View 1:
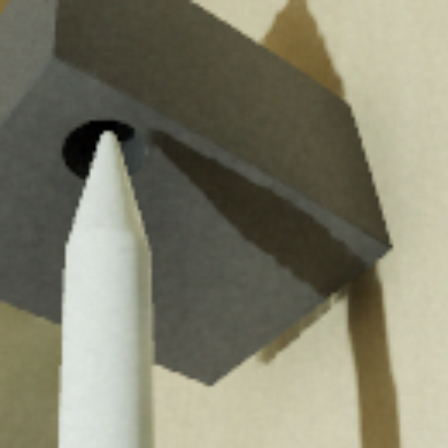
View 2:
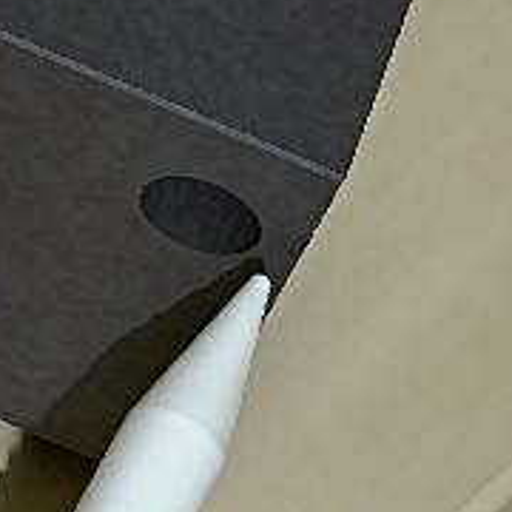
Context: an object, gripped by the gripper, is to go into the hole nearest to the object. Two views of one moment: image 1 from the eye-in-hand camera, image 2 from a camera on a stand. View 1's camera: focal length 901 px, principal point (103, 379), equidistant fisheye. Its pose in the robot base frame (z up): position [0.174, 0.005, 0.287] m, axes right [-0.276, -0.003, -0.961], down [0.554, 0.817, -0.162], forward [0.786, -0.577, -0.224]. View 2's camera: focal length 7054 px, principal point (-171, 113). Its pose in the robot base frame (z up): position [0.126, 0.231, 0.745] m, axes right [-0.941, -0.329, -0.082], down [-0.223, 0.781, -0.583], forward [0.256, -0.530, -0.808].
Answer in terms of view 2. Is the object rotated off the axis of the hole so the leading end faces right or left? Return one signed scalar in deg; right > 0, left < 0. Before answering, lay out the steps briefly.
Leading end at (263, 278)
20 mm back along its center line: (158, 470)
If it were straight, that would be at (189, 475)
The difference has a component of 30.2 px left
At about 12.46 px/mm, that's 30.2 / 12.46 = 2.4 mm
Its tail end leans asin(2.4 / 20) = 7° that way, so its leading end points right
=> 7

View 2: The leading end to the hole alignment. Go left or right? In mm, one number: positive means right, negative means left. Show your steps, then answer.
Leading end at (263, 278), hole at (200, 215)
Gap along the axis ≈ 5.5 mm
Pushed straight in, it lands at (282, 224)
Its miss has a component of 80.5 px right
Scale that way ≈ 12.15 px/mm
Offset = 80.5 / 12.15 = 6.6 mm
=> -6.6

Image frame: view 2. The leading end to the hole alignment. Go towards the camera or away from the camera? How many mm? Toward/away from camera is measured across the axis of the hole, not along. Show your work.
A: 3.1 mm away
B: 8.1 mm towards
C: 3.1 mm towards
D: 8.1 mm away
View 2: leading end at (263, 278), hole at (200, 215)
View 1: leading end at (108, 134), hole at (104, 152)
Let g be the gap along the axis, d the offset away from view 2's camera, and s the offset to the right in view 2
s ≈ 6.6 mm
In view 2 it looks 2.9 mm out along the axis: 0.84 g + 0.54 d = 2.9
In view 1 it looks 0.5 mm across the axis (right is positive): 0.87 d + 0.49 s = 0.5
Solving: g = 5.5 mm, d = -3.1 mm
=> A
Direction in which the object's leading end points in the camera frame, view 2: [0.45, -0.76, 0.47]
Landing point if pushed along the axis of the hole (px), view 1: (108, 106)
